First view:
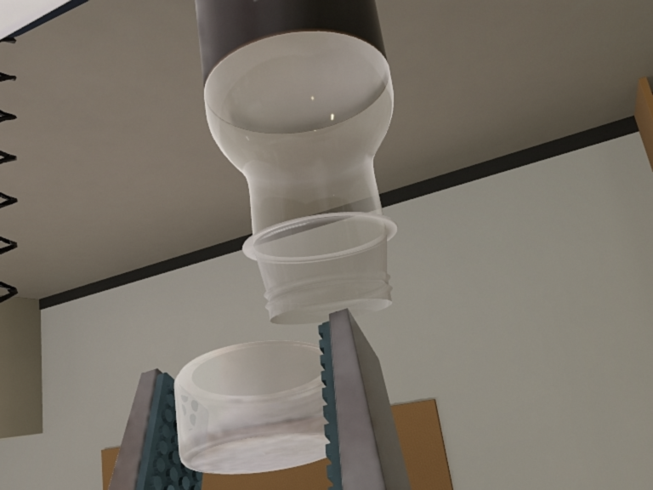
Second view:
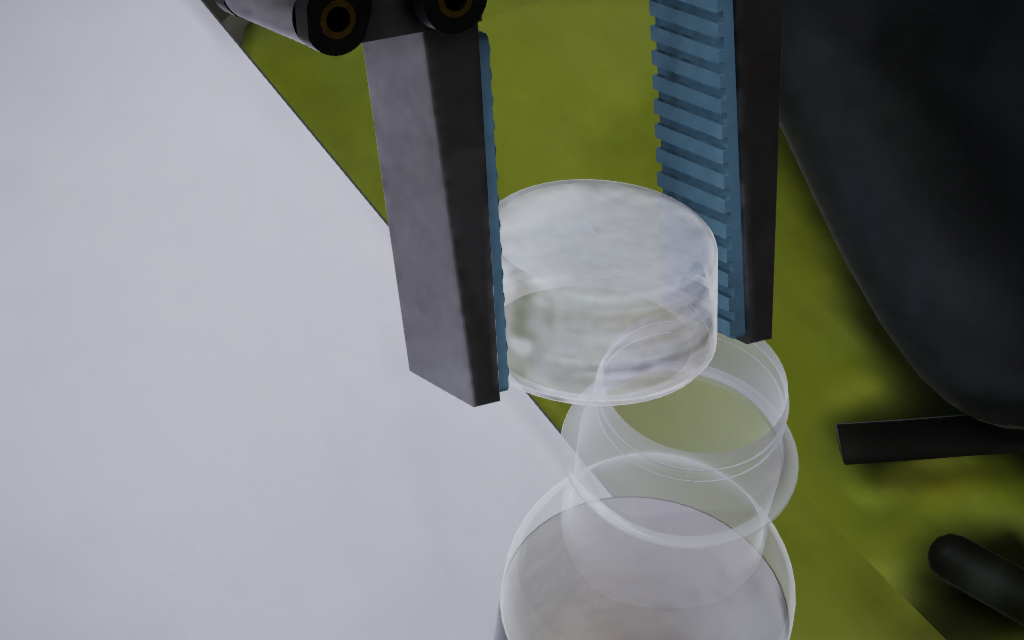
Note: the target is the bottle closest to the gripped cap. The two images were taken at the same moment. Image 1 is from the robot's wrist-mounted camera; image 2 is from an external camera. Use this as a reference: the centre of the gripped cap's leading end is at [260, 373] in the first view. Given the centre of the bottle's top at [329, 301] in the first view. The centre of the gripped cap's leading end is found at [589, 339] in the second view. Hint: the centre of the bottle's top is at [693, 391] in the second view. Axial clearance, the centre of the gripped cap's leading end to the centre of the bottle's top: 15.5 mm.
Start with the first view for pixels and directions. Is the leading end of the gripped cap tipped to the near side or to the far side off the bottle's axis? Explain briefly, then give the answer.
If it were straight, the gripped cap would be seen about 86° from end-on
It's seen about 70° from end-on
Its tail end leans 86 - 70 = 16° to the near side, so its leading end points to the far side
So: Far side
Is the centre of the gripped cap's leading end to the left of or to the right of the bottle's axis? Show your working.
Leading end at [260, 373], bottle at [329, 301]
Gap along the axis ≈ 15.5 mm
Pushed straight on, it lands at [253, 313]
Its miss has a component of 77.3 px left
Scale that way ≈ 3.84 px/mm
Offset = 77.3 / 3.84 = 20.1 mm
So: Left
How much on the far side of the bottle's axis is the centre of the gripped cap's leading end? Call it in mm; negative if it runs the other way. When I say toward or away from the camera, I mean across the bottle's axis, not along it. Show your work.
The first view: leading end at [260, 373], bottle at [329, 301]
The second view: leading end at [589, 339], bottle at [693, 391]
Let g be the gap along the axis, d the offset away from the first view's camera, and s the offset to the right in the first view
s ≈ -20.2 mm
In the first view it looks 15.2 mm out along the axis: 0.98 g + 0.17 d + 0.01 s = 15.2
In the second view it looks 4.7 mm out along the axis: 0.66 g - 0.71 d + 0.23 s = 4.7
Solving: g = 15.5 mm, d = 1.2 mm
So: 1.2
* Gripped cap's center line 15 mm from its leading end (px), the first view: [265, 432]
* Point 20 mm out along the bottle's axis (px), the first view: [341, 378]
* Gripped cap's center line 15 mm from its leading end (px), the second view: [595, 262]
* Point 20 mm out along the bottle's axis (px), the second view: [710, 314]
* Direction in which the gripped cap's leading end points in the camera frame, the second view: [-0.06, 0.85, 0.53]
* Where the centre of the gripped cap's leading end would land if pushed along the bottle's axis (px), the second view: [578, 399]
